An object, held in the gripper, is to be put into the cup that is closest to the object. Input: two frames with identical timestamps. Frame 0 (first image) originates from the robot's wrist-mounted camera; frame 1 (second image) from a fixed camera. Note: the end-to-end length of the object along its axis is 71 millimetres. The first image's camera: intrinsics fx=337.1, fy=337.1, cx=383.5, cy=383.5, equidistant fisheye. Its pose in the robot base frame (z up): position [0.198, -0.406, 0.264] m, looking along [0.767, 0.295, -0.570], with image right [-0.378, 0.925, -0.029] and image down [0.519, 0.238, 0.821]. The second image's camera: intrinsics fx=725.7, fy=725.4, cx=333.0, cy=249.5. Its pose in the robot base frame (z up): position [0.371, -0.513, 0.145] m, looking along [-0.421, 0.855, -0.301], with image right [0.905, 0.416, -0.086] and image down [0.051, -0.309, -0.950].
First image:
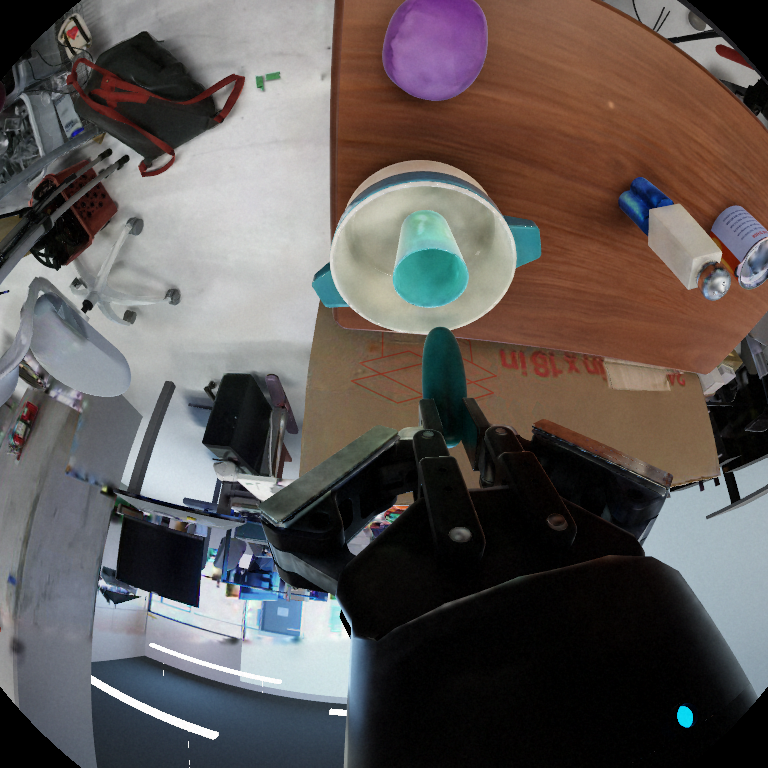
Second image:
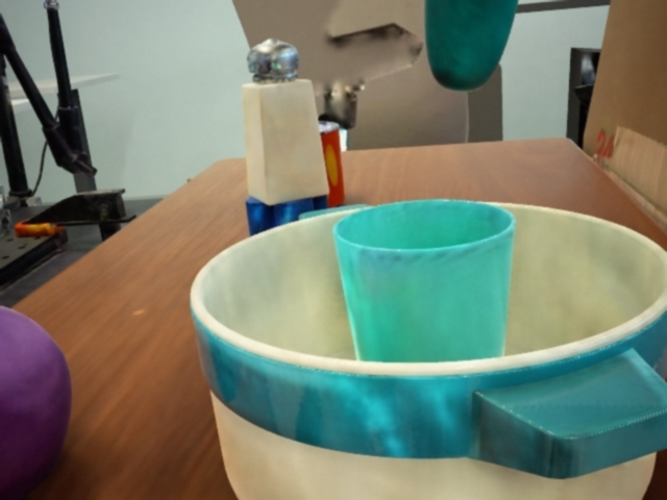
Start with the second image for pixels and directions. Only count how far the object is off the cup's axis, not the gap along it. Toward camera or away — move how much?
5.2 mm toward the camera.
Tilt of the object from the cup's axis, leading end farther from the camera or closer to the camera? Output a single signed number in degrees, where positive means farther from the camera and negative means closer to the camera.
-2
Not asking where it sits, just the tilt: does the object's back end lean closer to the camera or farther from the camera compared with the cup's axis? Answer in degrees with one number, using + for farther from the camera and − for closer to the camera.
2
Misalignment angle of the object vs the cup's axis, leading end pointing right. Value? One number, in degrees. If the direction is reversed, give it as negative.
-10
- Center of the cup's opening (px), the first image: [430, 279]
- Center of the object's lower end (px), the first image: [439, 329]
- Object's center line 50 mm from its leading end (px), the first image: [445, 409]
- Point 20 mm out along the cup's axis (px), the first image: [433, 300]
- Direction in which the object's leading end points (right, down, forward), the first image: [0.02, -0.91, 0.42]
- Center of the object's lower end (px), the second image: [458, 91]
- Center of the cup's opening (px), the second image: [422, 222]
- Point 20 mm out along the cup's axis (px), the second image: [418, 148]
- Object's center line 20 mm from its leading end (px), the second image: [469, 10]
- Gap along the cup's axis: 33.5 mm
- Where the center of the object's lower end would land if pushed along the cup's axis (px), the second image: [463, 215]
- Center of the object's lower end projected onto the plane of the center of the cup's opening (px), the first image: [435, 293]
